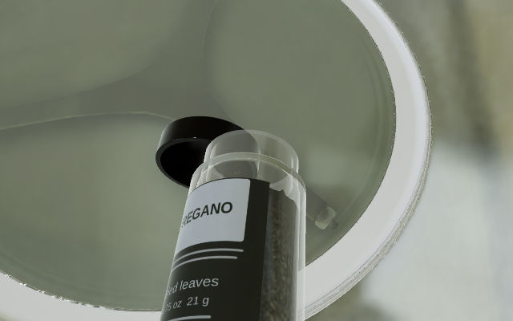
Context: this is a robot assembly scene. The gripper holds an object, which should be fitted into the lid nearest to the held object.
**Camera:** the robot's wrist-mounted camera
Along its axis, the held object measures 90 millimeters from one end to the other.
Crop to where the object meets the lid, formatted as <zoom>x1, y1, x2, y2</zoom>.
<zoom>120, 11, 430, 321</zoom>
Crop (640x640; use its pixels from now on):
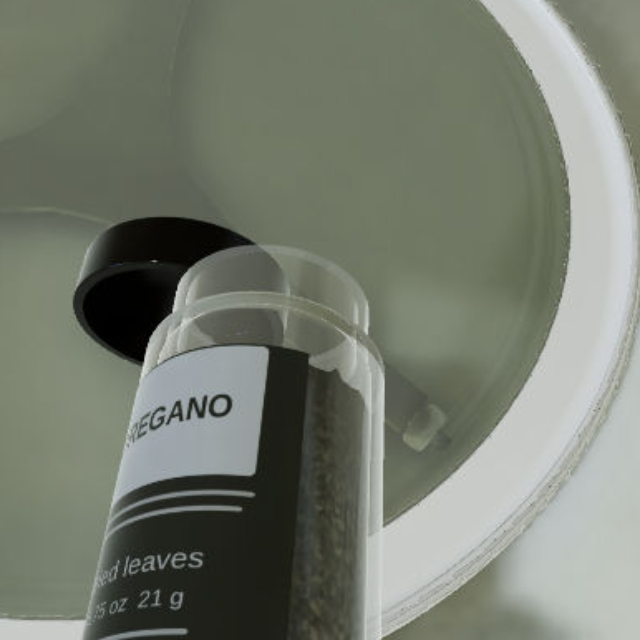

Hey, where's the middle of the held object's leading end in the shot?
(271,310)

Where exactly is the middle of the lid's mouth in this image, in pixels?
(178,325)

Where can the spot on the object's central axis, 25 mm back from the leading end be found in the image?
(259,421)

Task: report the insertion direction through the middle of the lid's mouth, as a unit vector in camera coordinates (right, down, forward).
[0.11, -0.83, 0.54]

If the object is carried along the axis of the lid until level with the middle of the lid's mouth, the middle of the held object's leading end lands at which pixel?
(273,299)

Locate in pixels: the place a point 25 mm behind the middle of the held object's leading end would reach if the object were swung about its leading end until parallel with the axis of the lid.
(255,427)

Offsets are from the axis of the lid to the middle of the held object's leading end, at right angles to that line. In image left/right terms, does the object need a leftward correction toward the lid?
Yes

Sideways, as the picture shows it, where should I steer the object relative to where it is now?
Further left

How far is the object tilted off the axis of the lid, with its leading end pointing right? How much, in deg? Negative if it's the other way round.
-1

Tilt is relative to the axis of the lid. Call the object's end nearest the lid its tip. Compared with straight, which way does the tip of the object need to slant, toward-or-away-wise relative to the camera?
Toward the camera

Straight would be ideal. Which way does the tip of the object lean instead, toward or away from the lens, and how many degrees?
Away from the lens, 6°

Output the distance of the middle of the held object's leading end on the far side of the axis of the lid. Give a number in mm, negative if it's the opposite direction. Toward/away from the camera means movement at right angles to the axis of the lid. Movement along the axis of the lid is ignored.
-15.9
